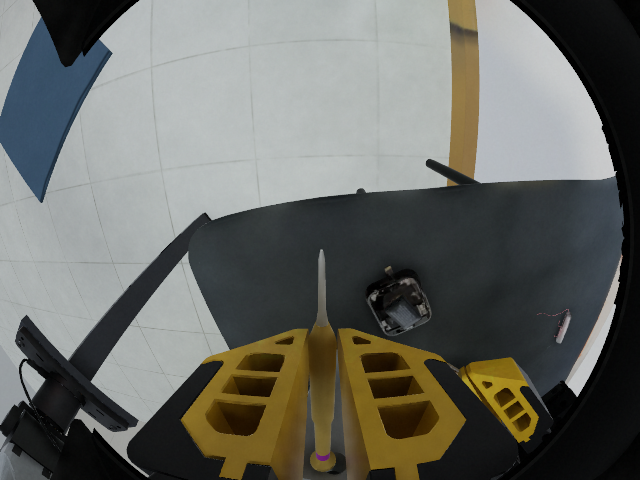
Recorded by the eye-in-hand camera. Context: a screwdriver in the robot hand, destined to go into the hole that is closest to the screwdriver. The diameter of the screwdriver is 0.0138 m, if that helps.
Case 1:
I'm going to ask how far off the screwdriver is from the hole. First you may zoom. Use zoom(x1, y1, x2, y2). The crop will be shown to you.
zoom(280, 380, 380, 480)
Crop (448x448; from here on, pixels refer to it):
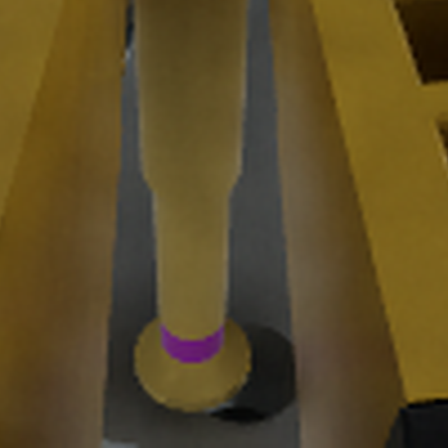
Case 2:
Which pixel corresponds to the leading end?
x=192, y=366
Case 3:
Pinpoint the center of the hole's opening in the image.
x=243, y=372
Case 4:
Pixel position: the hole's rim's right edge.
x=303, y=372
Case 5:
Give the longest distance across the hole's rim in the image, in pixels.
119
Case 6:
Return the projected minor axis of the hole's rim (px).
100
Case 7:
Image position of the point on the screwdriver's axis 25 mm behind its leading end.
x=192, y=278
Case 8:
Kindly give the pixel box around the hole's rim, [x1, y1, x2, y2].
[184, 323, 303, 424]
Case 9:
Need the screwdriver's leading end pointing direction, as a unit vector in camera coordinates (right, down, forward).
[0.01, 0.94, 0.35]
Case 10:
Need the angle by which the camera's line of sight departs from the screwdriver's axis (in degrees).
25
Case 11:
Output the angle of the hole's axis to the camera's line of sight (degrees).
20
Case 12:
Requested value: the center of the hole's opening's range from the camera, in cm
17.6 cm
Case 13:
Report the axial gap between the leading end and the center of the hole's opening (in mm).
3.5
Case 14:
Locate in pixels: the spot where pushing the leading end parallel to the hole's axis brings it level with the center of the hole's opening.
x=192, y=375
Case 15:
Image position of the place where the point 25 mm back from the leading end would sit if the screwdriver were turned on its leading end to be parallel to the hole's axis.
x=191, y=292
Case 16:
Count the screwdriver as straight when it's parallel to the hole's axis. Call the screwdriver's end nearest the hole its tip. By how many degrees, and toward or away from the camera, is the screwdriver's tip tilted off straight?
4 degrees, toward the camera.
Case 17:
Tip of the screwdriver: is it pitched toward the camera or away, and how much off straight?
Toward, 4°
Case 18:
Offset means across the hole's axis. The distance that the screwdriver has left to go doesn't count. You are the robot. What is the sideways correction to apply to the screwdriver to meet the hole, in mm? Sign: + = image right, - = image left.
+6.4 mm
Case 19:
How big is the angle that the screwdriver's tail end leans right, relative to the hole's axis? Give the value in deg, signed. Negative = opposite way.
0
